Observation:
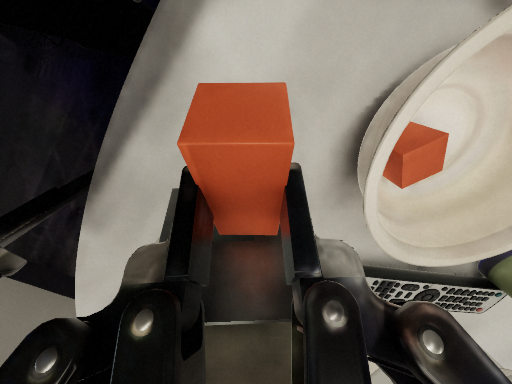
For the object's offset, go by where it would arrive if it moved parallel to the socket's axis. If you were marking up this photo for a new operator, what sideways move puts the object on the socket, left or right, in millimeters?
Left, 12.5 mm
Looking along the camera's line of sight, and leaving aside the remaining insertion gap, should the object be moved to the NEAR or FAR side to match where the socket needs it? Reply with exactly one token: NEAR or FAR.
FAR
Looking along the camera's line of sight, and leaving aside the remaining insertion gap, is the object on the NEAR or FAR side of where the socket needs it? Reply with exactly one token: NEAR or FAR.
NEAR
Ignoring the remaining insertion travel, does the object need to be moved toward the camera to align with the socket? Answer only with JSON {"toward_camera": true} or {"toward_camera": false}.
{"toward_camera": false}
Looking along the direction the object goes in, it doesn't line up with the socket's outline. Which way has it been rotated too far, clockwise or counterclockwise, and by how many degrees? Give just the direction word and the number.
clockwise 3
